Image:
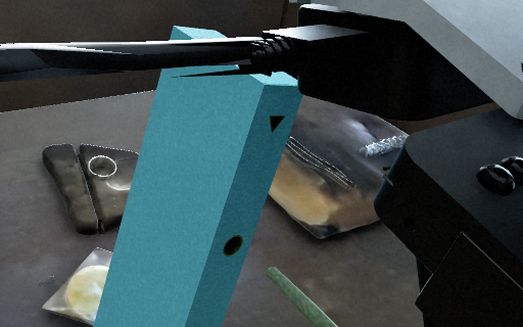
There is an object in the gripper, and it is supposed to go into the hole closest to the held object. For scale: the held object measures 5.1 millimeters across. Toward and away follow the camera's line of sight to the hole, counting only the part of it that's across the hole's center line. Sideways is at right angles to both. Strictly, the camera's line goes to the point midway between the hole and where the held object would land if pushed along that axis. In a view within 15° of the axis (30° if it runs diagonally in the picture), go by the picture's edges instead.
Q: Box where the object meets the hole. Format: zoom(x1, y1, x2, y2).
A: zoom(190, 197, 320, 327)
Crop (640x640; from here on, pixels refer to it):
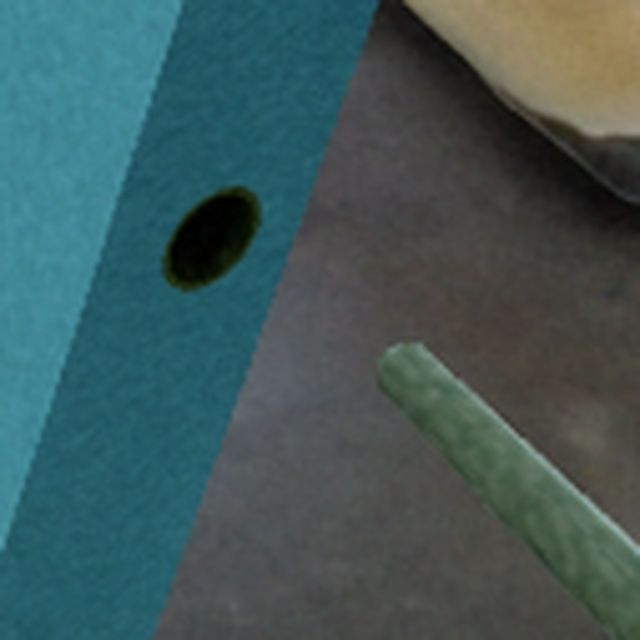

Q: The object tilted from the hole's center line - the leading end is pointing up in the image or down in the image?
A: Up

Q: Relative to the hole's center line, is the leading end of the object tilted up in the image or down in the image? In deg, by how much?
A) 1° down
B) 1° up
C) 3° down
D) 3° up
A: D
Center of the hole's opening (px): (212, 239)
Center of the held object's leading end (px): (390, 357)
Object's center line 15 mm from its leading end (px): (533, 500)
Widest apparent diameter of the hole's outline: 107 px
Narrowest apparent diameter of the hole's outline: 61 px
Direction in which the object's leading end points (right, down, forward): [-0.61, -0.52, 0.60]
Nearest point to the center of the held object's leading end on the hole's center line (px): (369, 381)
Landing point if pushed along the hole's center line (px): (233, 216)
